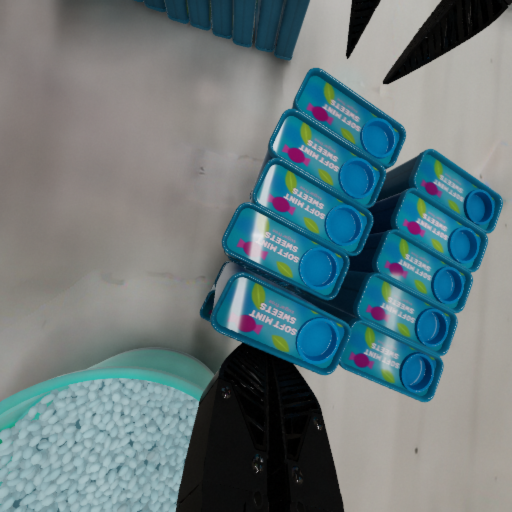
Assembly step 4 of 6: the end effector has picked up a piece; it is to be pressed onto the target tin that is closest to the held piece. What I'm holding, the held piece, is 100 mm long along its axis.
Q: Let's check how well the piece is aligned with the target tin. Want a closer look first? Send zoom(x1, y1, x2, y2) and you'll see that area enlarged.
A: zoom(170, 200, 320, 350)
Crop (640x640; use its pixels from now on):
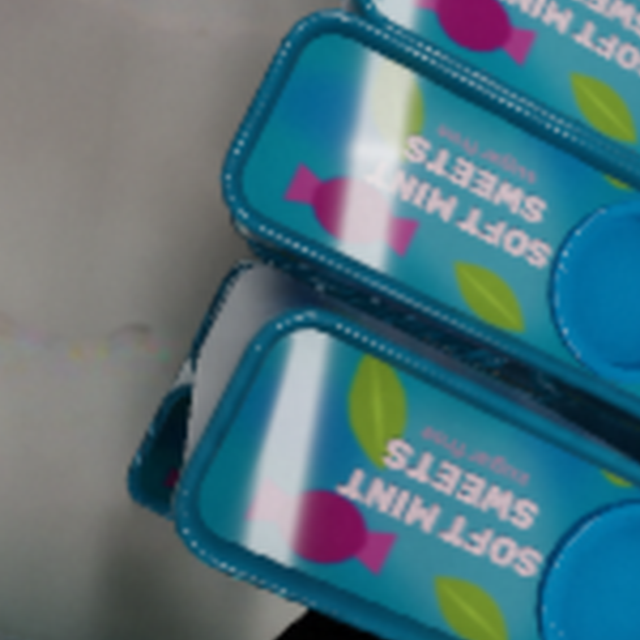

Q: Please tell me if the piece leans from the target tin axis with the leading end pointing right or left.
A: Left

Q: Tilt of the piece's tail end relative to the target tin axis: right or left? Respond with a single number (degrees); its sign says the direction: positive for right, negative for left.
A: 3

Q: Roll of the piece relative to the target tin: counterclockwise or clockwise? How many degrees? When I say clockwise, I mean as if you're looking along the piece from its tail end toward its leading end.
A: Clockwise, 1°

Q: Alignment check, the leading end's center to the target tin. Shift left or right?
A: Left

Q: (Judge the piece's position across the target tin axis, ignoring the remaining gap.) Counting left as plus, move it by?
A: 2 mm

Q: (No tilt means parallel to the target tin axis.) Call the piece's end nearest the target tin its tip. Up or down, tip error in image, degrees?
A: Up 3°

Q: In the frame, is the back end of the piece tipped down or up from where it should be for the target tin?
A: down

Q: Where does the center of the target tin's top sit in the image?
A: [347, 376]

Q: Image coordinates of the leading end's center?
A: [361, 382]

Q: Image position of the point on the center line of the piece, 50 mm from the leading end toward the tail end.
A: [408, 436]

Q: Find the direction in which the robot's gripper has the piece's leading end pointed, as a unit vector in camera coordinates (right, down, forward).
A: [-0.19, -0.03, 0.98]

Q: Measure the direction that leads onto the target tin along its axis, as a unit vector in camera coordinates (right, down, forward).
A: [-0.15, 0.02, 0.99]

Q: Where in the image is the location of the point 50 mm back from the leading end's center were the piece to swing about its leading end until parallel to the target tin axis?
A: [397, 425]

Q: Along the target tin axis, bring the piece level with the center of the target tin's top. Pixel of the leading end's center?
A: [355, 375]
